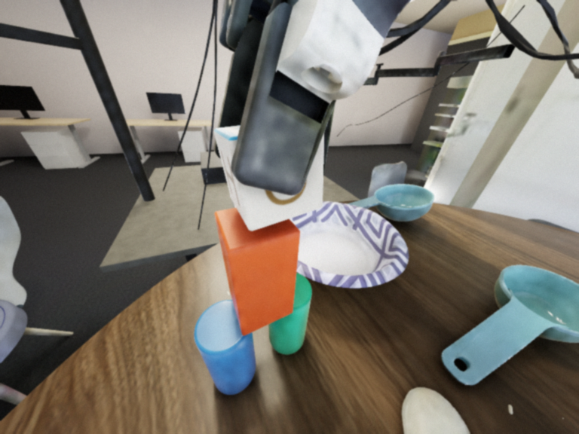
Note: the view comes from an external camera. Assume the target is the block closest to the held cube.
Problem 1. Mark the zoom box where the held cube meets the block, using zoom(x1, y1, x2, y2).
zoom(160, 120, 350, 310)
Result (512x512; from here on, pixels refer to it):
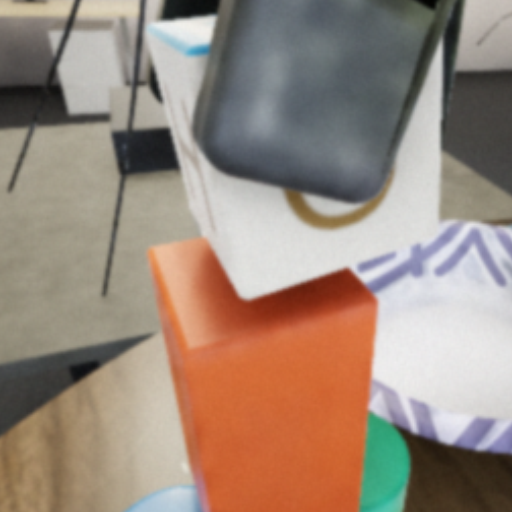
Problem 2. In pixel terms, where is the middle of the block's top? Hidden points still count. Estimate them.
(256, 270)
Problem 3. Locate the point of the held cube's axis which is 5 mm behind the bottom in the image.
(303, 198)
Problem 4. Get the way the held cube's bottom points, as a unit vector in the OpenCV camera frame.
[0.07, 0.85, 0.53]
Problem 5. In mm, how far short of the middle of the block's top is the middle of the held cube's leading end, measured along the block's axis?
6.2 mm
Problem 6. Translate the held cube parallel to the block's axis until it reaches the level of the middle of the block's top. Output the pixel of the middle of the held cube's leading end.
(307, 259)
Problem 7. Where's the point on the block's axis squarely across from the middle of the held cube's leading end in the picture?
(254, 237)
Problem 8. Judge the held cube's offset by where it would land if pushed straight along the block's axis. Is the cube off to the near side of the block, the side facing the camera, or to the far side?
far
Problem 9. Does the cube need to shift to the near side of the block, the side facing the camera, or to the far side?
near
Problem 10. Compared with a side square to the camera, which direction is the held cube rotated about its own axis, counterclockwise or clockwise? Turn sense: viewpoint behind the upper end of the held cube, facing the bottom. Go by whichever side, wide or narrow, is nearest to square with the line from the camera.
Counterclockwise
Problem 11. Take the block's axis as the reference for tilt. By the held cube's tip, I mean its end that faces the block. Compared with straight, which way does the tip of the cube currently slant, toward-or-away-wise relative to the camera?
Toward the camera
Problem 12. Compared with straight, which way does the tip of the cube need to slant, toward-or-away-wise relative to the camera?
Away from the camera
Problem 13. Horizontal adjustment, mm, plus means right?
-8.3 mm
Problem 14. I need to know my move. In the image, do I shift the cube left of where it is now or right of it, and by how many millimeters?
Left of it, 8.3 mm
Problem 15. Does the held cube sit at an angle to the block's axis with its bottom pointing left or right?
Right
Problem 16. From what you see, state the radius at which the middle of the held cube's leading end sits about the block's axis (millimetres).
8.8
